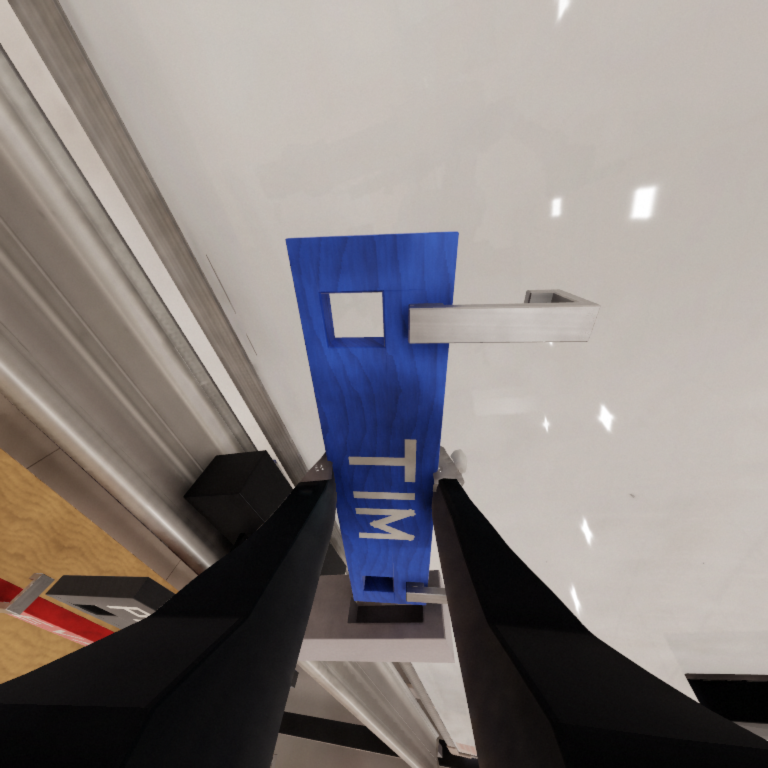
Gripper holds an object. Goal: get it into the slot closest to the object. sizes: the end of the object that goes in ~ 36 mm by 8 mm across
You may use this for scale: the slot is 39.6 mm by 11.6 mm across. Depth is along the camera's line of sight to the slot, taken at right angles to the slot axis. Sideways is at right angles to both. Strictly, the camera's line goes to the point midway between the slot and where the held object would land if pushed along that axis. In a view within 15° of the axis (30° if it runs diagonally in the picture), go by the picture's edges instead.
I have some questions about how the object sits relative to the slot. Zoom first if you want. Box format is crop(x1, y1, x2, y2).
crop(160, 300, 530, 670)
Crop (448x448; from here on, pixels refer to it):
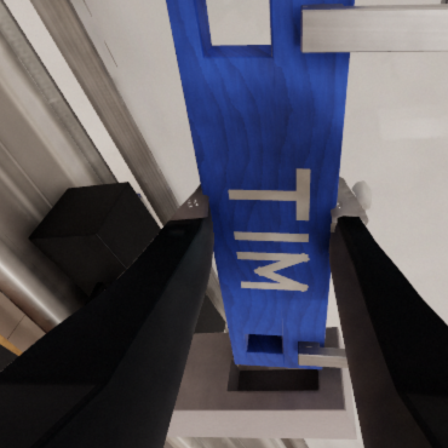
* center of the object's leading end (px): (278, 355)
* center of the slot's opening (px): (272, 373)
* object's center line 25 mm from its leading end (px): (276, 323)
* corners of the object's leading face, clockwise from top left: (237, 342), (321, 347), (322, 370), (234, 364)
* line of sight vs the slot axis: 23°
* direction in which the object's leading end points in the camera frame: [0.04, 0.87, 0.49]
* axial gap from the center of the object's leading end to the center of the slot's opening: 9.3 mm
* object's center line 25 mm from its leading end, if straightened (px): (262, 327)
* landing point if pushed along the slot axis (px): (283, 365)

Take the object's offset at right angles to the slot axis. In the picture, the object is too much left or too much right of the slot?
Too much right

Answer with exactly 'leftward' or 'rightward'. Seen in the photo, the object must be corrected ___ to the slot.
leftward

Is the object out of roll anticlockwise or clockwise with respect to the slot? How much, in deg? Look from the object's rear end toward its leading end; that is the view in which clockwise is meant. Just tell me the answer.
0°

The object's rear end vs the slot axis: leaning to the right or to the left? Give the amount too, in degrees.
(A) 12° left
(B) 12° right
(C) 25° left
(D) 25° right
B

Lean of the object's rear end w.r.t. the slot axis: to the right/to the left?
right
